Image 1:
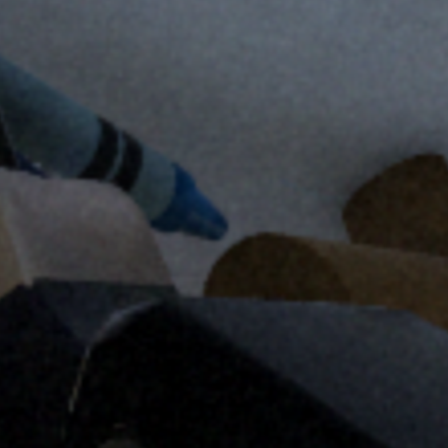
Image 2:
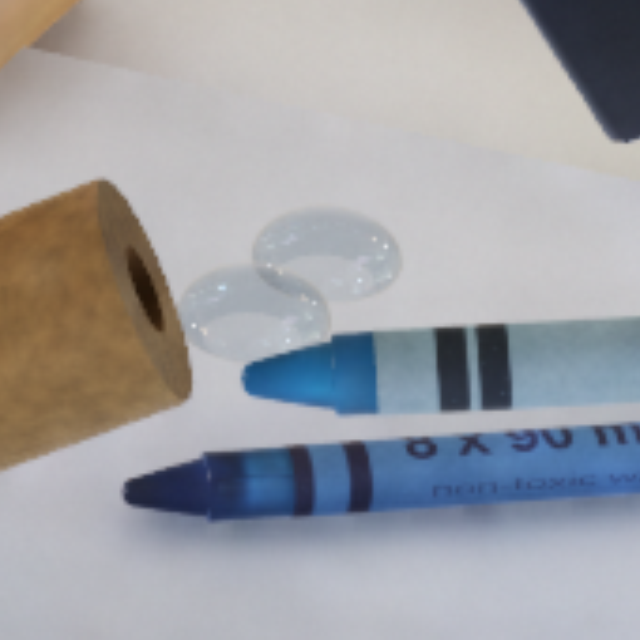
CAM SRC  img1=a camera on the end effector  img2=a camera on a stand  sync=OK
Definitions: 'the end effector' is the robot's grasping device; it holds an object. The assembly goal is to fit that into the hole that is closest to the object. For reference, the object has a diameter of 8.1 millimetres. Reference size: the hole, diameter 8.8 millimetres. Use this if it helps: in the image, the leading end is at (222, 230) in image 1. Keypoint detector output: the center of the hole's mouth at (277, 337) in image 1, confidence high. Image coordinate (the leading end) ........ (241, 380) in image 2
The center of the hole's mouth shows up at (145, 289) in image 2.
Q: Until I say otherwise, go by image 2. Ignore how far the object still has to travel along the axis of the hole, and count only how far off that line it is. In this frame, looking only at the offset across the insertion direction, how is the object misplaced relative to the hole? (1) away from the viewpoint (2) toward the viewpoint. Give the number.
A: 1
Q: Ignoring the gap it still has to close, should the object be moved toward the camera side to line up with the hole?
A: Yes
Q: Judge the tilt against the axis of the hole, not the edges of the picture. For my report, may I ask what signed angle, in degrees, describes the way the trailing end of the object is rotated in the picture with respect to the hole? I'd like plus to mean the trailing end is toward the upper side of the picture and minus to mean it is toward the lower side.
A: -17°
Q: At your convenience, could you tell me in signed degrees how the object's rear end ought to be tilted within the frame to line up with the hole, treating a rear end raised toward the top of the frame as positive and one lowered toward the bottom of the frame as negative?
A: +17°
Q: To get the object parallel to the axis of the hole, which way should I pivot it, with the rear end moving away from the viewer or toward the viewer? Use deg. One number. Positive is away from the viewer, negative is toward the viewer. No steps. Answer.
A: -9
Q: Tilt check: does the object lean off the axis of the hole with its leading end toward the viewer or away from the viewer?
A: Toward
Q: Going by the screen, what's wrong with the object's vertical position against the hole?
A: It's low
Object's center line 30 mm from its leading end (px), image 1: (43, 123)
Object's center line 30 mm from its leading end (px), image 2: (565, 363)
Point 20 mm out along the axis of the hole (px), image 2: (343, 213)
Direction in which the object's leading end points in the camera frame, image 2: [-0.99, 0.06, 0.12]
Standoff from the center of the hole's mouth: 4.8 mm
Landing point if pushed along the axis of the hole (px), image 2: (194, 397)
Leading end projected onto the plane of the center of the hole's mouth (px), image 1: (243, 233)
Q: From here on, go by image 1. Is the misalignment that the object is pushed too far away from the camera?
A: Yes
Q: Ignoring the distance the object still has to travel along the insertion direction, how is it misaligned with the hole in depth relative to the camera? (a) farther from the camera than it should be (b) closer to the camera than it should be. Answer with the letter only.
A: a
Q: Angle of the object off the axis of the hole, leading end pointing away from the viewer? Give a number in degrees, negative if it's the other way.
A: -9
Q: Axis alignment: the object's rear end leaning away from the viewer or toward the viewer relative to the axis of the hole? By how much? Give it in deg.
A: Away, 9 degrees
